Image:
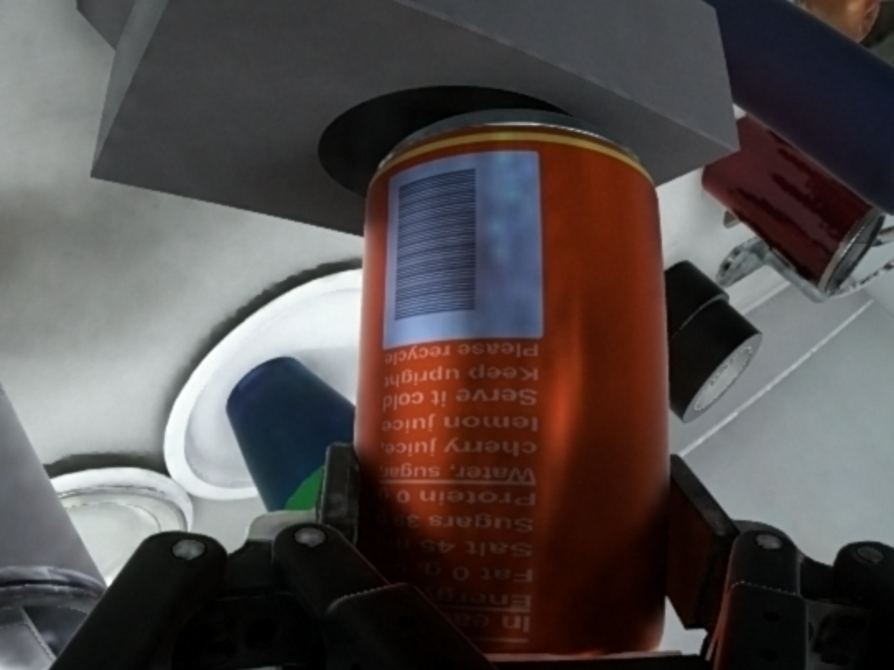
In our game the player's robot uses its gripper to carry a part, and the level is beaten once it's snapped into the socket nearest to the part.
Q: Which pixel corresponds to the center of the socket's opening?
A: [456, 159]
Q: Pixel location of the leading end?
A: [511, 163]
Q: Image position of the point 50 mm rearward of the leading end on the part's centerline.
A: [510, 378]
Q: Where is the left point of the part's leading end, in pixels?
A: [392, 163]
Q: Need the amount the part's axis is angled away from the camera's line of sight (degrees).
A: 64 deg
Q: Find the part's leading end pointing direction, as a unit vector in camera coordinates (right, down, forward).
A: [0.07, -0.98, 0.21]
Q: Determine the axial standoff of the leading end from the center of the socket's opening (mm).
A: 5 mm
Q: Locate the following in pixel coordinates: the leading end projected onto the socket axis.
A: [456, 177]
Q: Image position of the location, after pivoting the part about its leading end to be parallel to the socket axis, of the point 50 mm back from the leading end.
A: [511, 377]
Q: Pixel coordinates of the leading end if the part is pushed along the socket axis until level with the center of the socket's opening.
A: [510, 144]
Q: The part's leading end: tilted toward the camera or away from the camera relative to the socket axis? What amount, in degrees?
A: Toward, 1 deg
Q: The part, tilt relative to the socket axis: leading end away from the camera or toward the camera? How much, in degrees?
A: Toward, 1 deg
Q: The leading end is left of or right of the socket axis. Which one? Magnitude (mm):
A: Right, 13 mm
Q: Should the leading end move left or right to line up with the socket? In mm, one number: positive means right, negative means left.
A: -13
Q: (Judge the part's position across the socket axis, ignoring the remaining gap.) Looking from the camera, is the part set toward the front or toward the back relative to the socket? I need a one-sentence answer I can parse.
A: It is set toward the front.
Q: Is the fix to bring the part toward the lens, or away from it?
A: Away from the lens, 8 mm.
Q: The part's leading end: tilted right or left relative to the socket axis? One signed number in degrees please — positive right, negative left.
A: 0
